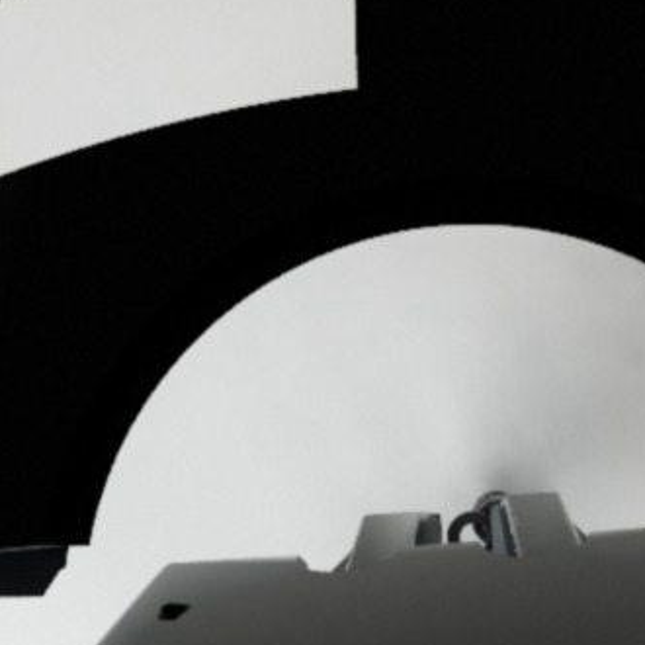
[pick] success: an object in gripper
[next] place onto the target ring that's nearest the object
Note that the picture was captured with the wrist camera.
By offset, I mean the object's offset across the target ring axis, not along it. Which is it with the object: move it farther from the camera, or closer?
Move it closer to the camera, 0.8 mm.
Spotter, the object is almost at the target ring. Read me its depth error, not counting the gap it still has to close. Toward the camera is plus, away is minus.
-0.8 mm
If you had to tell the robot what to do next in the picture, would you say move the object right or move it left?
I'd say move it right.
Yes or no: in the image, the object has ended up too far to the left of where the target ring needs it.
Yes
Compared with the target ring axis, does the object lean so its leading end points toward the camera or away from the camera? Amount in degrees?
Hard to tell from this view: probably between 4° toward and 25° away. A closer look or another angle would help.
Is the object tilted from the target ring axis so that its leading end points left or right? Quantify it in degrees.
Hard to tell from this view: probably between 8° left and 21° right. I'd look again from closer, or from another side.
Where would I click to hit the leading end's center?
(473, 537)
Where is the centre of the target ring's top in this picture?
(500, 524)
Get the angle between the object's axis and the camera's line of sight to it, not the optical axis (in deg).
3°
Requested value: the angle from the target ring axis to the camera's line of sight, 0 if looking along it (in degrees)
19°
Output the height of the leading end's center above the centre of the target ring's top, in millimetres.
3.2 mm
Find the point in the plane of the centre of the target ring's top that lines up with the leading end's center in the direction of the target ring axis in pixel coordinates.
(473, 531)
